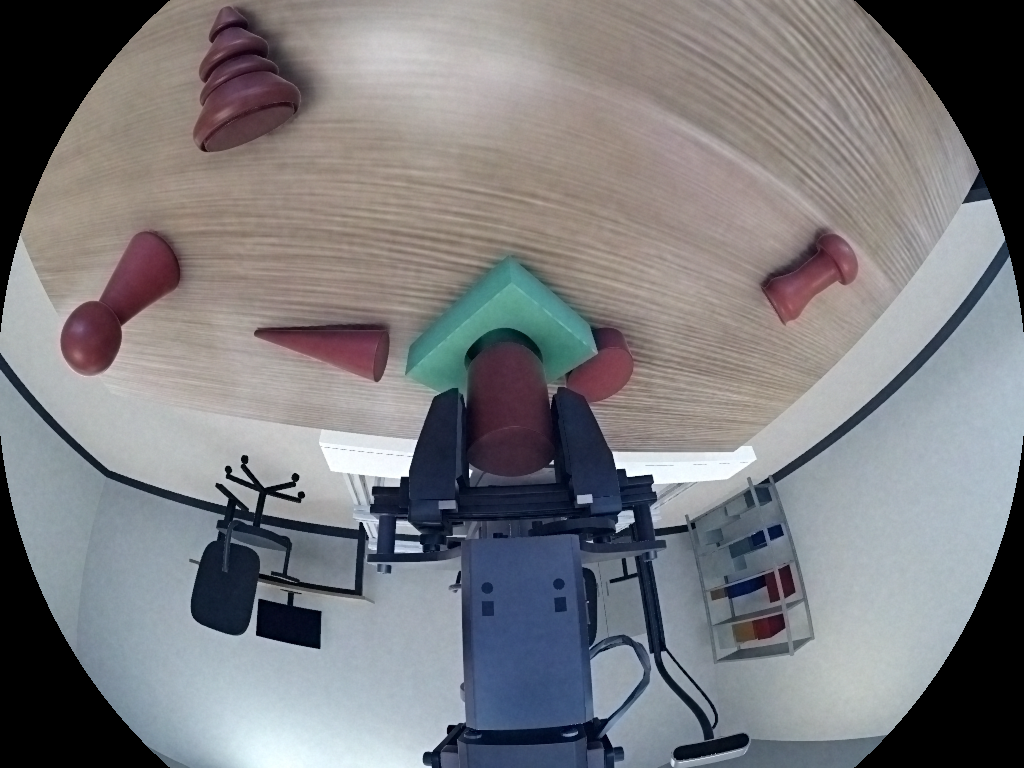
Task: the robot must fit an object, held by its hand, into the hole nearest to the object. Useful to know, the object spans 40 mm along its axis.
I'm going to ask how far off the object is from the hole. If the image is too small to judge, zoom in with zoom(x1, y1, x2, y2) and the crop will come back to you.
zoom(430, 290, 620, 480)
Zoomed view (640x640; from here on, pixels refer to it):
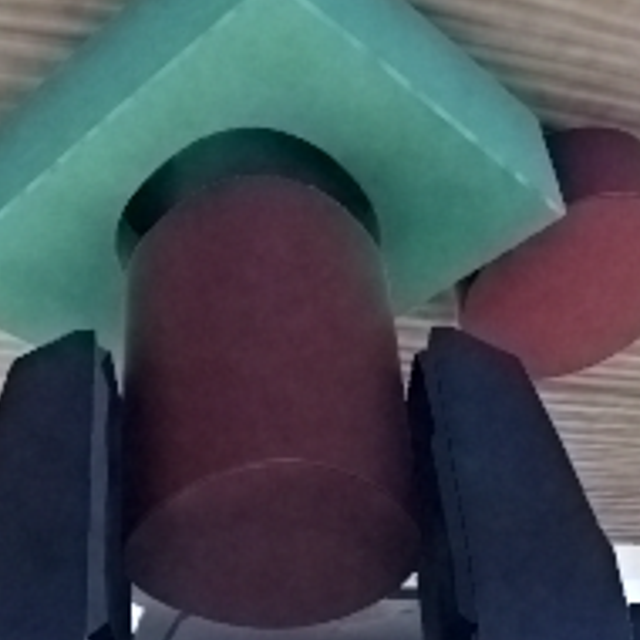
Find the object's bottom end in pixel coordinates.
(261, 281)
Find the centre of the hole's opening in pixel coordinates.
(253, 245)
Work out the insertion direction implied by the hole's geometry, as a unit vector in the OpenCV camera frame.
[-0.07, -0.79, 0.61]
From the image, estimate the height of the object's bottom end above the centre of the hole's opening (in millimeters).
6.1 mm
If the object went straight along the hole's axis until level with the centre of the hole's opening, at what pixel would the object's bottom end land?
(258, 246)
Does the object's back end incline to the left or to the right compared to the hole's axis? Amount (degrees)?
0°
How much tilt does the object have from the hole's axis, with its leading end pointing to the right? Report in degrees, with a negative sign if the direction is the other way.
0
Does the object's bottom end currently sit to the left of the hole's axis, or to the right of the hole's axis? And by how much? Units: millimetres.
right, 0.6 mm
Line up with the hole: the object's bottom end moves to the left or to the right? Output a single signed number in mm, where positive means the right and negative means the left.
-0.6
